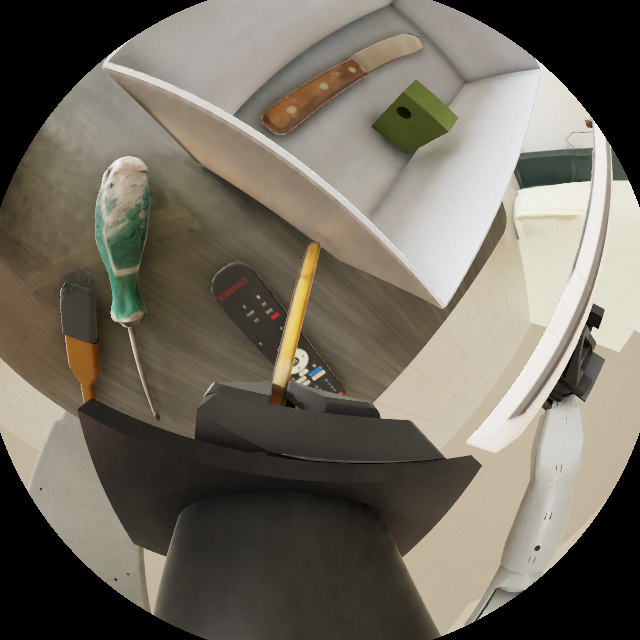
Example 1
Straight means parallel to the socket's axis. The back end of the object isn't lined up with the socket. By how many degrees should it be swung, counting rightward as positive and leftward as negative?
-18°
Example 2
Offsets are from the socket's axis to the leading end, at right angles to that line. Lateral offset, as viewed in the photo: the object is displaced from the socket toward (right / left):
Right
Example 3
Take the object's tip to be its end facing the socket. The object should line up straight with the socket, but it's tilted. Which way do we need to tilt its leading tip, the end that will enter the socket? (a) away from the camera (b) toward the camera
b
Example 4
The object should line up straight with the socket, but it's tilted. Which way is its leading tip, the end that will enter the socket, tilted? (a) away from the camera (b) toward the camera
a
